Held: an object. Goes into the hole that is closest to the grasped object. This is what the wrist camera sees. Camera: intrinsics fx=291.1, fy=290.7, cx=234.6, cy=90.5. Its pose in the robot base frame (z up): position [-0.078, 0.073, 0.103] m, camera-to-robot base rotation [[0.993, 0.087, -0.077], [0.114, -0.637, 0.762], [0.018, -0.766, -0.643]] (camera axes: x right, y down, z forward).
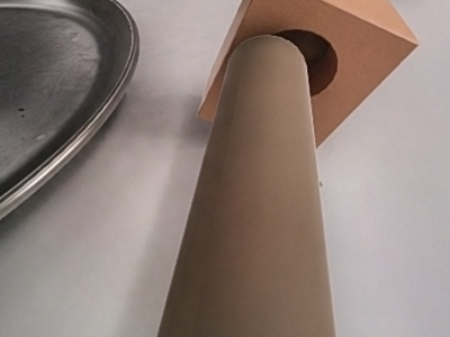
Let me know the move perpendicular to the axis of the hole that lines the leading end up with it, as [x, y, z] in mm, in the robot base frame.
[8.7, 0.0, -0.4]
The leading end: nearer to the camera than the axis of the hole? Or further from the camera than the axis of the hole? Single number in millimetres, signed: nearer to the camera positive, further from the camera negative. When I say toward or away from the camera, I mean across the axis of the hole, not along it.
+1.4
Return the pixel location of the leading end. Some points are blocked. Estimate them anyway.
(266, 66)
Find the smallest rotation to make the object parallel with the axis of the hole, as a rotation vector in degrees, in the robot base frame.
[1, 0, 1]
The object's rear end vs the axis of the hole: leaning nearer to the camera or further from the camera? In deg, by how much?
1 degree nearer
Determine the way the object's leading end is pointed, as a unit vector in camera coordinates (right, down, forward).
[0.13, -0.63, 0.77]
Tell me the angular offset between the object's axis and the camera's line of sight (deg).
34
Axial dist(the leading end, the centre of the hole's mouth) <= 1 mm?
yes
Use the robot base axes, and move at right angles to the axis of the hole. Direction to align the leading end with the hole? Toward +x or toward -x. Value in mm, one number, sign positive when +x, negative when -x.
+8.7
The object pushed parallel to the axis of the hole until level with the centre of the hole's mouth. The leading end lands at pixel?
(266, 65)
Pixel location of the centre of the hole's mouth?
(292, 68)
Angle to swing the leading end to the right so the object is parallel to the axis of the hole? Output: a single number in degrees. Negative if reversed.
-1
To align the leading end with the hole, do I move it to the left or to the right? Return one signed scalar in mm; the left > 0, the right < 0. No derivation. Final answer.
-8.6
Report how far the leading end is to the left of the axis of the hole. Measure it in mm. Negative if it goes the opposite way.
+8.6
